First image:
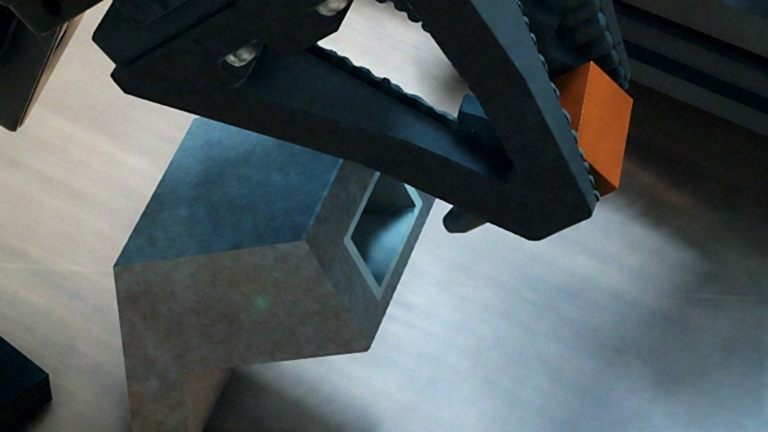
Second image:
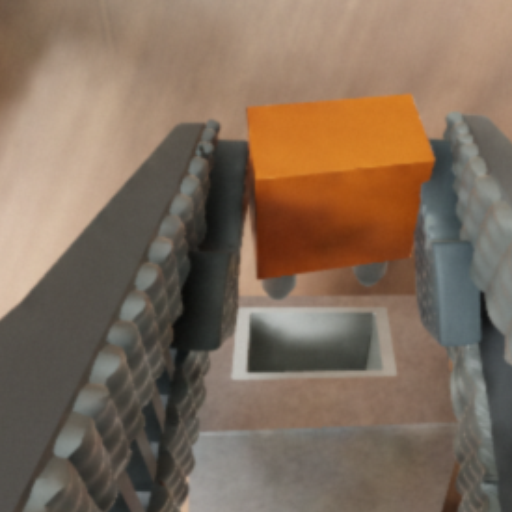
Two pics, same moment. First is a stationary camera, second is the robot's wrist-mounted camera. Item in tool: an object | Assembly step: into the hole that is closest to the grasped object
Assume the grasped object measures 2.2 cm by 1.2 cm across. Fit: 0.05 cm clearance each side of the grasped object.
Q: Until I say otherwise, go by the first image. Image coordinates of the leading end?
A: (454, 195)
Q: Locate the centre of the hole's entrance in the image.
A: (384, 221)
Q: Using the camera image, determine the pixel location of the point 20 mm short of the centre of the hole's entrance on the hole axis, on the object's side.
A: (476, 208)
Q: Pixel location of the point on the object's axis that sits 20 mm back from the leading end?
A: (536, 156)
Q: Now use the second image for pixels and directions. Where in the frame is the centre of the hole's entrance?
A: (314, 340)
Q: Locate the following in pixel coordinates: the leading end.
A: (323, 283)
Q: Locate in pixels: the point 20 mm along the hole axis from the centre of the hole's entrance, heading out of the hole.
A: (325, 253)
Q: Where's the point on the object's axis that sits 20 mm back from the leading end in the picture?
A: (331, 209)
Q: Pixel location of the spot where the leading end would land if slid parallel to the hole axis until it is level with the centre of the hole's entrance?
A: (315, 358)
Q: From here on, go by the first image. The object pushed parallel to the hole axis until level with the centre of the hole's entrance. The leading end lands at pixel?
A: (375, 206)
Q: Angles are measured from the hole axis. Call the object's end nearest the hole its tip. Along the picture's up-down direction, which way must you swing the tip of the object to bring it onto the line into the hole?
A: Upward
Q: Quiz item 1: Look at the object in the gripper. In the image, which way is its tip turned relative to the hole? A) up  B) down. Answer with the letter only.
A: B
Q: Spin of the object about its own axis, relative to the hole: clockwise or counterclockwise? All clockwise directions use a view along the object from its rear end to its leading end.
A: Counterclockwise
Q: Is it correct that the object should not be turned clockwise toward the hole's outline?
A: No
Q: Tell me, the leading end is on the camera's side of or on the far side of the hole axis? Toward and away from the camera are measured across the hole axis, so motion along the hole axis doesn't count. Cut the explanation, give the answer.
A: Camera's side
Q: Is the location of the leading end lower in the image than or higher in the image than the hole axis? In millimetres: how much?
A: 3.0 mm higher
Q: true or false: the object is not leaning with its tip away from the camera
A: false
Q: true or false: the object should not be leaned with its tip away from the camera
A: true
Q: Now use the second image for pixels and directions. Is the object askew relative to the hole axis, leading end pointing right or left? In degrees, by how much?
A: 0°
